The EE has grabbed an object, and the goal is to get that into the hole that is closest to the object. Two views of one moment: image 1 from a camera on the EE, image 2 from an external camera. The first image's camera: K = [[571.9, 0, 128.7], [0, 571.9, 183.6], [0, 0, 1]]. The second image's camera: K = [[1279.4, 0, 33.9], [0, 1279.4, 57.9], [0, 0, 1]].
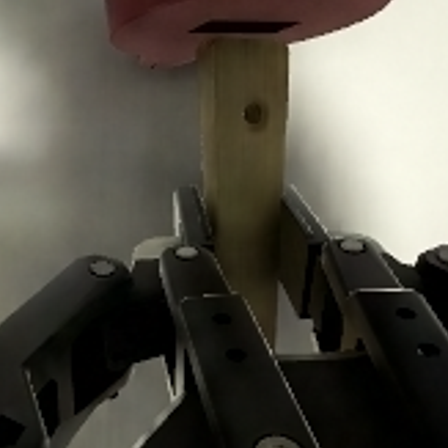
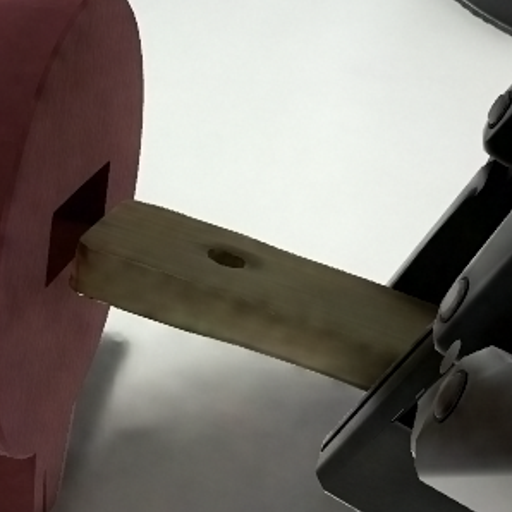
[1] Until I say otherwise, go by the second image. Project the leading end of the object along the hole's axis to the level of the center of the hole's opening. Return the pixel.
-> (80,236)
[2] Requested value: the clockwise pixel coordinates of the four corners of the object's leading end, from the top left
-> (74,240), (124,194), (114,238), (63,289)
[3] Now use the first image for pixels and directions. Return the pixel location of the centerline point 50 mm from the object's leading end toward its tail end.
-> (246,229)
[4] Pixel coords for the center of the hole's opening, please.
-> (245,27)
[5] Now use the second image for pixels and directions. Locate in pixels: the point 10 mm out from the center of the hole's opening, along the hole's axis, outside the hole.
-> (145,233)
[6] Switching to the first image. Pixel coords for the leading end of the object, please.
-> (243,39)
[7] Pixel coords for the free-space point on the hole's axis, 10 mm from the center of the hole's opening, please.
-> (249,66)
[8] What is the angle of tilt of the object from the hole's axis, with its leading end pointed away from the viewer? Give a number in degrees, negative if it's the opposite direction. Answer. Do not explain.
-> -4
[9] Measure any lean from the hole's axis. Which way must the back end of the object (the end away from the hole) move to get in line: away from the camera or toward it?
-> Toward it
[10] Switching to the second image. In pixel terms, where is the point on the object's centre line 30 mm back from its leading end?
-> (293,304)
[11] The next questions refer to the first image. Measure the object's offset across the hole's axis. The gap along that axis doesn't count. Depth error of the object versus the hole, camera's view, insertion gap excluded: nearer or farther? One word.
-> farther
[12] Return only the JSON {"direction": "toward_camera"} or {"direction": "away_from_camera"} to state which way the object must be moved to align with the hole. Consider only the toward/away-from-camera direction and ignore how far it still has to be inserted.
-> {"direction": "toward_camera"}
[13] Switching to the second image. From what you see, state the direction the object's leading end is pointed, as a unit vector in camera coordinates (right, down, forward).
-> [-0.91, -0.26, 0.31]
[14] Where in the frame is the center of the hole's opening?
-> (79,219)
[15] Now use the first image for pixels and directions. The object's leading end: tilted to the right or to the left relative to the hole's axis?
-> right
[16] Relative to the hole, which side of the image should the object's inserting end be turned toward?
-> Left
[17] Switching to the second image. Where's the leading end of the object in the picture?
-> (95,239)
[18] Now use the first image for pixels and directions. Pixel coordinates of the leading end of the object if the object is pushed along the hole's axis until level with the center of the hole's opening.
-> (242,30)
